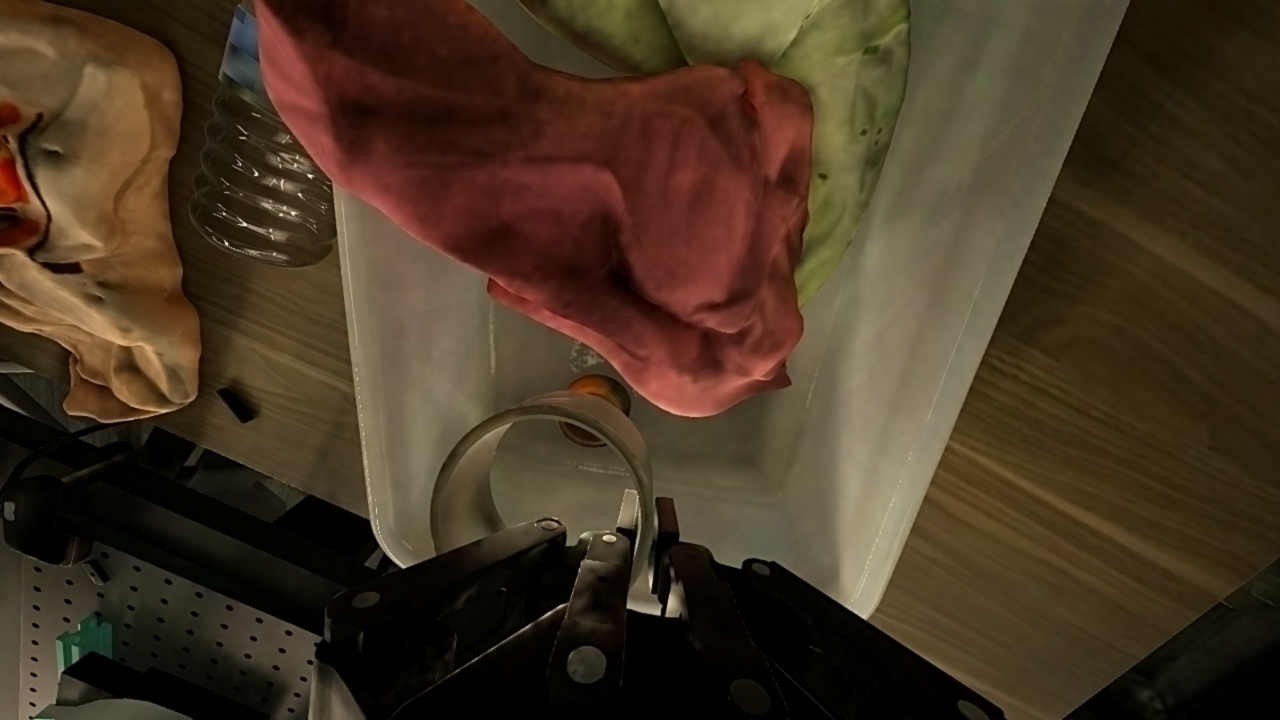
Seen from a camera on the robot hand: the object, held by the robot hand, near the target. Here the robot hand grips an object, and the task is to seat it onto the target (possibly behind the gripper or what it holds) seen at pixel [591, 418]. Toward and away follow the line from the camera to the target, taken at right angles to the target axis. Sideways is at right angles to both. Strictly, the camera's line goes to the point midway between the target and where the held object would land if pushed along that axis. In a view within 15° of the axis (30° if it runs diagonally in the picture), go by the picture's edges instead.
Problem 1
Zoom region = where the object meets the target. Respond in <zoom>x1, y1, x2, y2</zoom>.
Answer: <zoom>410, 320, 670, 580</zoom>
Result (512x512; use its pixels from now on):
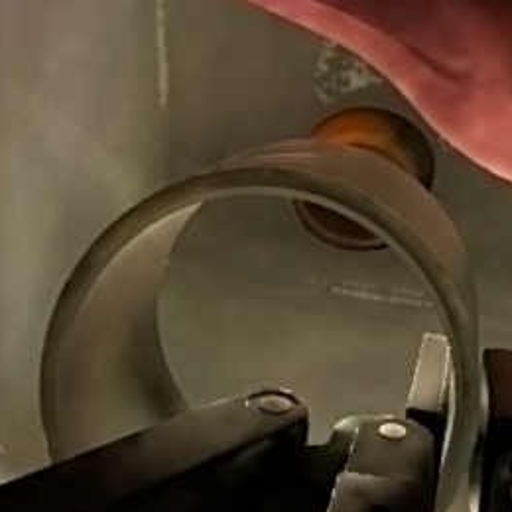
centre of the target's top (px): (357, 193)
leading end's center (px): (307, 313)
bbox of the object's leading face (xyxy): [138, 138, 477, 484]
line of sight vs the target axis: 28°
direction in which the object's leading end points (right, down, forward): [0.02, -0.04, 1.00]
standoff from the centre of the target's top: 66.9 mm
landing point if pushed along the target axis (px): (356, 194)
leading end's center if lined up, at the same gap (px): (308, 312)
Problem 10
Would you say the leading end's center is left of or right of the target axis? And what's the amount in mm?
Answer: left, 0.2 mm
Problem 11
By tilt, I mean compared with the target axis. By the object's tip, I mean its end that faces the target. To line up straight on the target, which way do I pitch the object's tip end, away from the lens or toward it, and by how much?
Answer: Toward the lens, 15°
